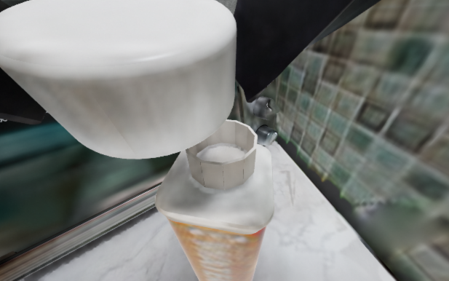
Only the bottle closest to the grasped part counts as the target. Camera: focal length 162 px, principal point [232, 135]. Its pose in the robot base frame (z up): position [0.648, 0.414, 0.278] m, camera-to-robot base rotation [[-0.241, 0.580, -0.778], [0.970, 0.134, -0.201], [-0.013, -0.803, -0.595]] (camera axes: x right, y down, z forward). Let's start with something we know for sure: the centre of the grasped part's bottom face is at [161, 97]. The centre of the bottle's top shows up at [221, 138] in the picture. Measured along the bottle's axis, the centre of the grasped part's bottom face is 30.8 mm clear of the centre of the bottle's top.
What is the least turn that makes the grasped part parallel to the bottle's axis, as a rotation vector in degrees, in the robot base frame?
[8, -13, 0]

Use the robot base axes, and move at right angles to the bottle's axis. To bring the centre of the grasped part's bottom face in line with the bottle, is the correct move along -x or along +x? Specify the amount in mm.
-x, 23 mm

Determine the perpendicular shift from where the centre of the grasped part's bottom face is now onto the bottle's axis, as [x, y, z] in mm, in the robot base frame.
[-23.4, 9.2, 0.0]

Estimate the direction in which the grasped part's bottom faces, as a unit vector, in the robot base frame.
[-0.23, -0.13, -0.96]

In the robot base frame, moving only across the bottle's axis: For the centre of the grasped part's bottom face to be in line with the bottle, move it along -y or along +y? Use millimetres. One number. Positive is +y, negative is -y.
9

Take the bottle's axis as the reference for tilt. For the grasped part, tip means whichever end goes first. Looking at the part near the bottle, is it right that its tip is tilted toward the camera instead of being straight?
No

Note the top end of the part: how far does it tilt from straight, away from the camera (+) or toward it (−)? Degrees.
-15°

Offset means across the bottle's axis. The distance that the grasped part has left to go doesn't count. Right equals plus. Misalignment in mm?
-19 mm

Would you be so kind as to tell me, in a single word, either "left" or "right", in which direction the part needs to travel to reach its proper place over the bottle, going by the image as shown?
right

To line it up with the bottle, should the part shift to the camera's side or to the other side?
the other side

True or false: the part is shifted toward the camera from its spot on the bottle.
True
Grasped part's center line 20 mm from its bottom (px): [132, 13]
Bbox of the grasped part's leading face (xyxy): [73, 60, 233, 162]
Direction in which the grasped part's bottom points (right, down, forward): [-0.06, 0.62, 0.78]
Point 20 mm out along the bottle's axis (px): [218, 101]
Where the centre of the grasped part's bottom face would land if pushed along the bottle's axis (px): [182, 169]
